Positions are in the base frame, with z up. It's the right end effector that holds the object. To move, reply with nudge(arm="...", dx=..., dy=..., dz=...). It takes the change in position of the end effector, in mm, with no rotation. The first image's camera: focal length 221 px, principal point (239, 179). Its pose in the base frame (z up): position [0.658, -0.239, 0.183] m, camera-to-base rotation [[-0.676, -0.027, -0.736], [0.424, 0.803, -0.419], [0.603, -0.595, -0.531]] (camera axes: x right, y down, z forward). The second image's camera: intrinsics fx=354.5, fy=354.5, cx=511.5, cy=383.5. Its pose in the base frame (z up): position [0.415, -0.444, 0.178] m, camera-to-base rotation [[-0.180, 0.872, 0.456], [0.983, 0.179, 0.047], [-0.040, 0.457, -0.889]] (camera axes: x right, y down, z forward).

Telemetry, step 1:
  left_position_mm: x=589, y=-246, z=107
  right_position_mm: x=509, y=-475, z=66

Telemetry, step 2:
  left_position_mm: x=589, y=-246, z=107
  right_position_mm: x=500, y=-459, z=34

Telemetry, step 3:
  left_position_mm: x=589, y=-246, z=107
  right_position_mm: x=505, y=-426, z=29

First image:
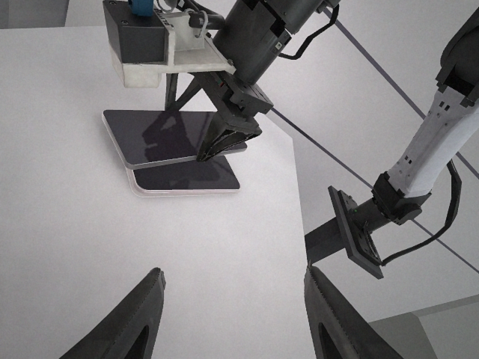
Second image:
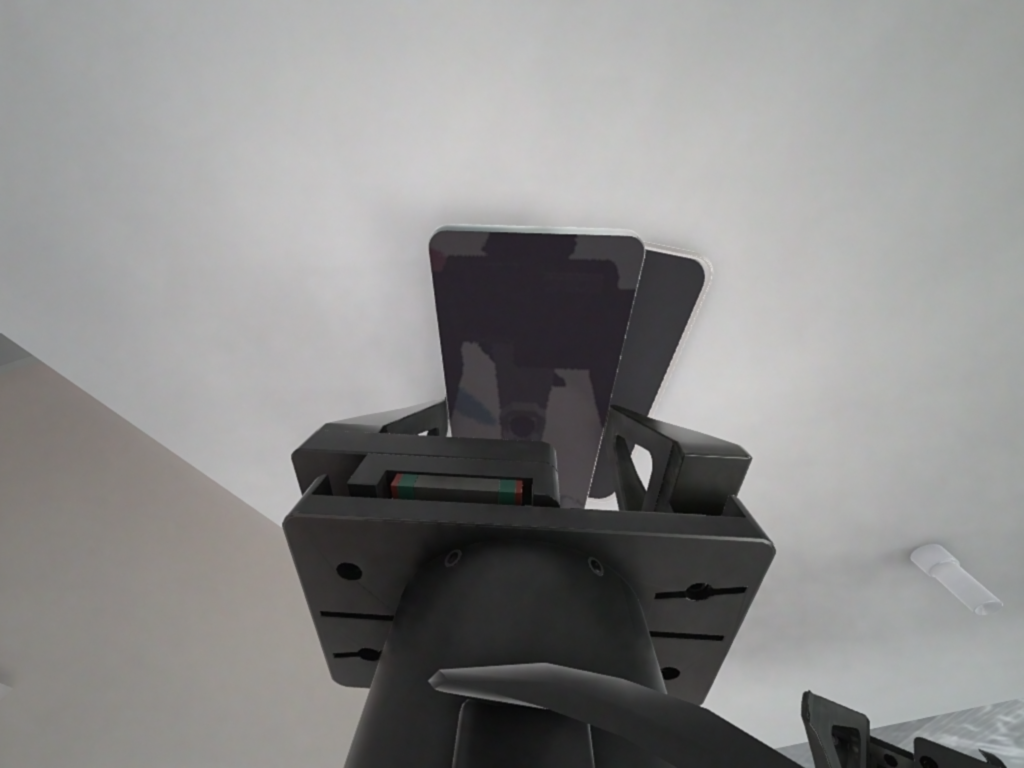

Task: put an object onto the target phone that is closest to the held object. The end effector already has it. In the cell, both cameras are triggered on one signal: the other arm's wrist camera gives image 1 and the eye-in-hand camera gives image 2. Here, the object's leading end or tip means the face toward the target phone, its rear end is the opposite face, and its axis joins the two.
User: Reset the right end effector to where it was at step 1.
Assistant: nudge(arm="right", dx=4, dy=-49, dz=37)
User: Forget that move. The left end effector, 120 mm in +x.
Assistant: nudge(arm="left", dx=120, dy=0, dz=0)
